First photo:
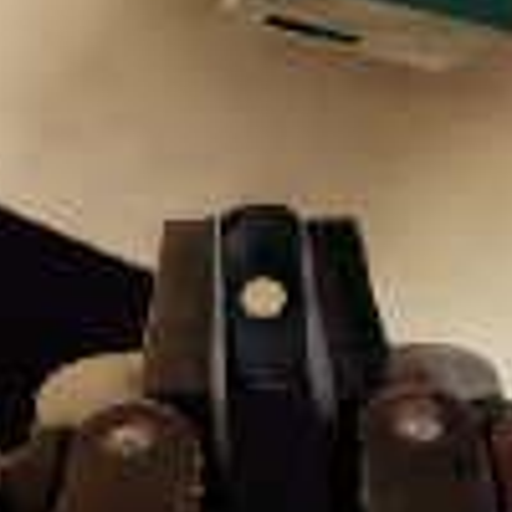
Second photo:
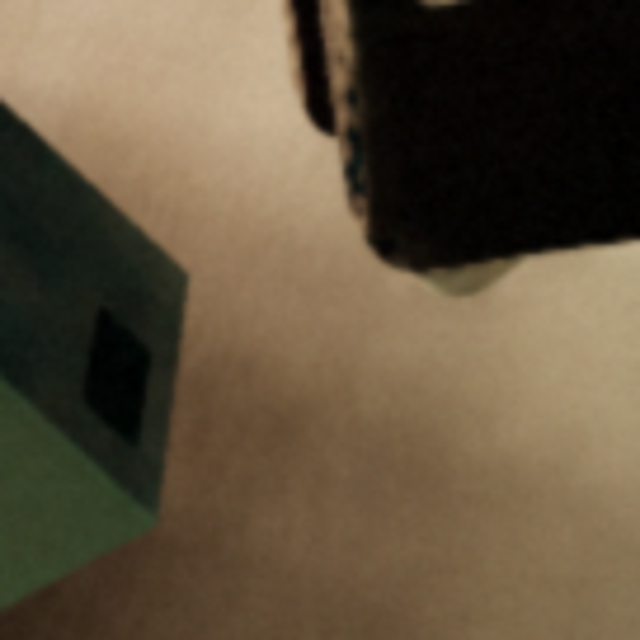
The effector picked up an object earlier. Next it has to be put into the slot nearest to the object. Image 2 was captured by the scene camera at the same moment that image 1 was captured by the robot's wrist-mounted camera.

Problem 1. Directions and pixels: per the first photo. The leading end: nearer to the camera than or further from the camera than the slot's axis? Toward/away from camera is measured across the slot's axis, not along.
Further
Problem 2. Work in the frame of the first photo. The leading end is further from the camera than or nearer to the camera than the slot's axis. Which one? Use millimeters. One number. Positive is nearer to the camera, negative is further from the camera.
-2
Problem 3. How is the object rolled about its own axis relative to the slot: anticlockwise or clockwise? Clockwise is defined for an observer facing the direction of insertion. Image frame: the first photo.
Anticlockwise
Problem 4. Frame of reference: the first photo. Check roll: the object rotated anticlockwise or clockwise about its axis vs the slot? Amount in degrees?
Anticlockwise, 15°
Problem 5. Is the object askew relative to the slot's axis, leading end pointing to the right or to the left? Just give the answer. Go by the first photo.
Left
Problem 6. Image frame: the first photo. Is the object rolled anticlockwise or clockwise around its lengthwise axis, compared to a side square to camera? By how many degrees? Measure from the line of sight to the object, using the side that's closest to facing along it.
Hard to tell from this view: somewhere between 2° clockwise and 26° anticlockwise. A closer look or another angle would help.
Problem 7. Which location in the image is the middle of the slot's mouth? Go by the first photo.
[312, 31]
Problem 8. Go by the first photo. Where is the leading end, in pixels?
[259, 205]
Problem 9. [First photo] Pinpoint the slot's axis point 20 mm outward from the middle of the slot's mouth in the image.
[283, 170]
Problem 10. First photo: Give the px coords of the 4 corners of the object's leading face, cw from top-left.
[220, 206], [295, 202], [297, 204], [224, 207]
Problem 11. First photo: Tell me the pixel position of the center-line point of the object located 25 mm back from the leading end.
[268, 383]
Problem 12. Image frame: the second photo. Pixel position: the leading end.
[399, 258]
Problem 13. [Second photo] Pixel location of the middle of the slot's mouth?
[117, 375]
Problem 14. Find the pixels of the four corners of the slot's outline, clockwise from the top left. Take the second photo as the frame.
[99, 302], [151, 350], [137, 451], [82, 400]
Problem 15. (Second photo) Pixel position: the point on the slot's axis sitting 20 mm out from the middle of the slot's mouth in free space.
[318, 256]
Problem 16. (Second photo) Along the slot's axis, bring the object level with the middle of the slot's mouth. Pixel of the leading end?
[138, 410]
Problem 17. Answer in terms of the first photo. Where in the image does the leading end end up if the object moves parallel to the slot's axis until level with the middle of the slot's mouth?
[296, 31]
